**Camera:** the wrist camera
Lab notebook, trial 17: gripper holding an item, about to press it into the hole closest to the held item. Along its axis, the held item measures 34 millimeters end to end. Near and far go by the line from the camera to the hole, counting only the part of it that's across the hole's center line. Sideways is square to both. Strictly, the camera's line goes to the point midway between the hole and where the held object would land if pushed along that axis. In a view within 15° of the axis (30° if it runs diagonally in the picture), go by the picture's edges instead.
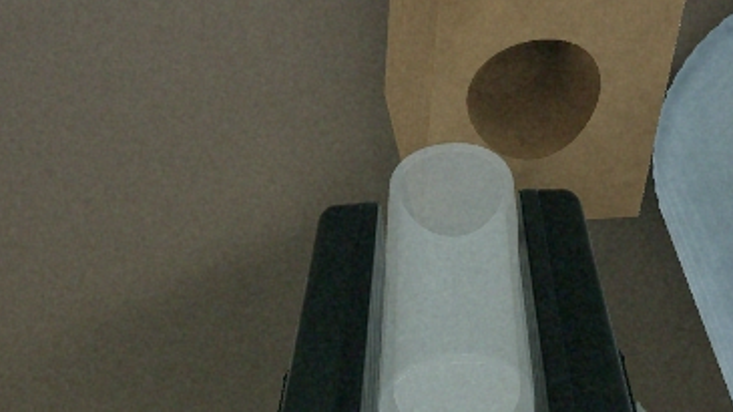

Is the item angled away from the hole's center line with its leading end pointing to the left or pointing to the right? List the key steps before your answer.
Leading end at [452, 192]
30 mm back along its center line: [457, 379]
If it were straight, that would be at [511, 375]
The difference has a component of 50.4 px to the left
At about 10.45 px/mm, that's 50.4 / 10.45 = 4.8 mm
Its rear end leans asin(4.8 / 30) = 9° that way, so its leading end points to the right
So: right
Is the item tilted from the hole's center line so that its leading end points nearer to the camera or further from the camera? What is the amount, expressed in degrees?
further, 4°
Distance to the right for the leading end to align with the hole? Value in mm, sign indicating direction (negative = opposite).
+14.4
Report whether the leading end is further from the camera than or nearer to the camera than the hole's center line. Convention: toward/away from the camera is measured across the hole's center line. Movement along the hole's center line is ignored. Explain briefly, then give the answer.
Leading end at [452, 192], hole at [534, 100]
Gap along the axis ≈ 2.6 mm
Pushed straight in, it lands at [448, 181]
Its miss has a component of 40.0 px further from the camera
Scale that way ≈ 6.4 px/mm
Offset = 40.0 / 6.4 = 6.2 mm
So: further
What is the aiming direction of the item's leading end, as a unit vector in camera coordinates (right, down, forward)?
[-0.03, -0.44, 0.90]
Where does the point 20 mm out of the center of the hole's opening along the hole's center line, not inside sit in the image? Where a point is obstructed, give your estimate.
[586, 191]
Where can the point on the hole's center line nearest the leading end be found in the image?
[540, 110]
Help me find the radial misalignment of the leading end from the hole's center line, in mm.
15.7 mm
